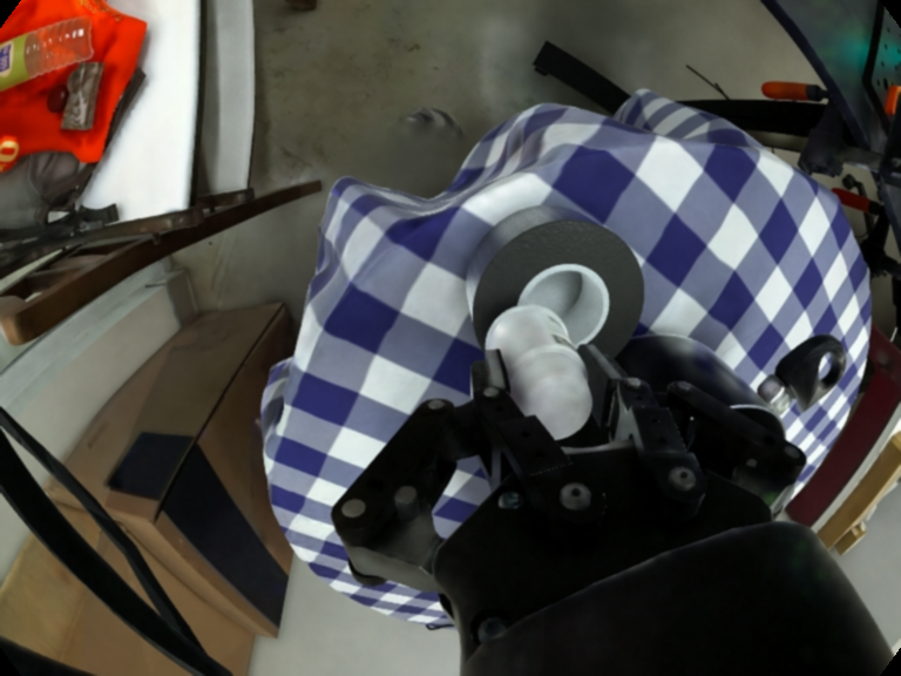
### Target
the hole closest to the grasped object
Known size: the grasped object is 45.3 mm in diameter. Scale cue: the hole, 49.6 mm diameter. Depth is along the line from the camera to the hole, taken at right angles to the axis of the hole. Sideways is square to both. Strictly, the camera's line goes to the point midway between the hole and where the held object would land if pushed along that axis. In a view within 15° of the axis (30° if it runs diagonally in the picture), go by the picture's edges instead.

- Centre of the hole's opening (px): [564, 311]
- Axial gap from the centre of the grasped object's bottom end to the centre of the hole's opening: 16.2 mm
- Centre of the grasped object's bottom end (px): [527, 344]
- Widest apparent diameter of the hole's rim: 85 px
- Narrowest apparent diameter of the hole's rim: 73 px
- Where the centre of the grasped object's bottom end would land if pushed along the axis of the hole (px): [520, 330]
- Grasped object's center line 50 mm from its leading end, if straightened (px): [551, 404]
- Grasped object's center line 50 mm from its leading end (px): [546, 387]
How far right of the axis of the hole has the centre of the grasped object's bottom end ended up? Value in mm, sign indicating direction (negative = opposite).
-27.3
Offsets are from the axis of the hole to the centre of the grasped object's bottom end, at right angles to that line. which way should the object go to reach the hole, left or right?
right
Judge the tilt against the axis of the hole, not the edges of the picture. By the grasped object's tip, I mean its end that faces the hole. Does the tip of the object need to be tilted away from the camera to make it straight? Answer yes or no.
no
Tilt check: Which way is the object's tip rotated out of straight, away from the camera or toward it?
The tip is rotated 10° away from the camera.
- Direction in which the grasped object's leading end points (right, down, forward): [0.02, -0.34, 0.94]
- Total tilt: 11°
